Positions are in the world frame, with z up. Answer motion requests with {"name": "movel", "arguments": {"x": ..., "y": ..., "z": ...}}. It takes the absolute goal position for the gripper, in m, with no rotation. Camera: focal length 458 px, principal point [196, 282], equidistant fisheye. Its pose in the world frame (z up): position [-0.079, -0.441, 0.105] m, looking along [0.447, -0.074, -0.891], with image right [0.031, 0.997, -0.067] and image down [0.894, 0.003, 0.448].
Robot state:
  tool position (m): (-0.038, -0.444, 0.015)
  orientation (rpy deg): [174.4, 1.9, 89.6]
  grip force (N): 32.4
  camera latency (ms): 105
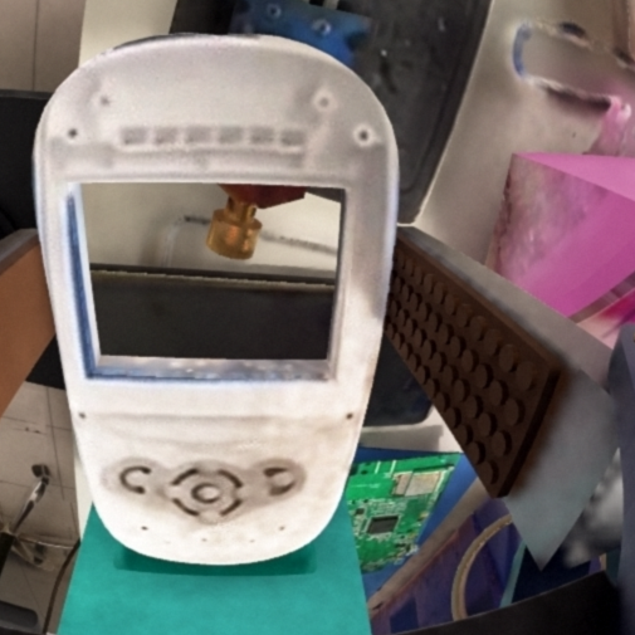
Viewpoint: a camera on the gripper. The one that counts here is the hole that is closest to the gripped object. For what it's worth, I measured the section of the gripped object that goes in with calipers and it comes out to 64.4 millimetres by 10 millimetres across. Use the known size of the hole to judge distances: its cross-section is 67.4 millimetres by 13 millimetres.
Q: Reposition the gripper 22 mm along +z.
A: {"name": "movel", "arguments": {"x": -0.038, "y": -0.444, "z": 0.037}}
